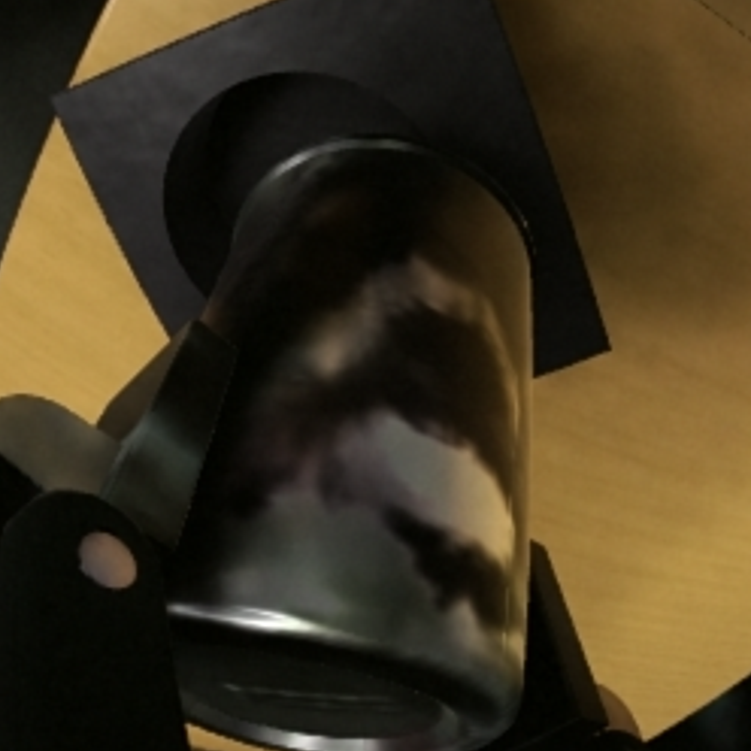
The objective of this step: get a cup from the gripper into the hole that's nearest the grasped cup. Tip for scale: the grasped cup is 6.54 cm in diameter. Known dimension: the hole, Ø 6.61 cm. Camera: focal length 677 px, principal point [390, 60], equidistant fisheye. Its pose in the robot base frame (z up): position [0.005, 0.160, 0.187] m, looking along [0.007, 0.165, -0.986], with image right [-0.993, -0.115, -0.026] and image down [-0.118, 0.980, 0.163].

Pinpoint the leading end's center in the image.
[382, 276]
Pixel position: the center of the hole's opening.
[304, 220]
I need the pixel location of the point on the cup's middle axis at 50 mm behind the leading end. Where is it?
[345, 457]
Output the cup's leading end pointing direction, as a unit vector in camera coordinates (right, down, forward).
[0.10, -0.28, 0.96]
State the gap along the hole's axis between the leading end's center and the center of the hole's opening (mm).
8.3 mm
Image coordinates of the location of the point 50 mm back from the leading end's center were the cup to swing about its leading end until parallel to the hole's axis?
[369, 432]
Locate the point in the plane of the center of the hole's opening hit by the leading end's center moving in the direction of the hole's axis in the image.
[383, 259]
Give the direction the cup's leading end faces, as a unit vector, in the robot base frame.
[-0.06, -0.12, -0.99]
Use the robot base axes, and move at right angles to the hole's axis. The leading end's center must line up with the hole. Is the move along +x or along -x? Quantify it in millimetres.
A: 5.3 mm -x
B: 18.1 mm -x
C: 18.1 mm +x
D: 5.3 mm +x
C
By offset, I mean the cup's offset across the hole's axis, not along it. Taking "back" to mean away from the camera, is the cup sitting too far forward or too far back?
too far back
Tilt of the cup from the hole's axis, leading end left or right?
Right
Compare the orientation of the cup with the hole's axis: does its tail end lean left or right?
Left
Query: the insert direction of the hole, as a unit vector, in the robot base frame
[0.00, 0.00, -1.00]
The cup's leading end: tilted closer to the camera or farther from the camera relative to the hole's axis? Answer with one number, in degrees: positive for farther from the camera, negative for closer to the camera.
-7
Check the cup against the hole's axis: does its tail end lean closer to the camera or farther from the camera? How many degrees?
Farther, 7°
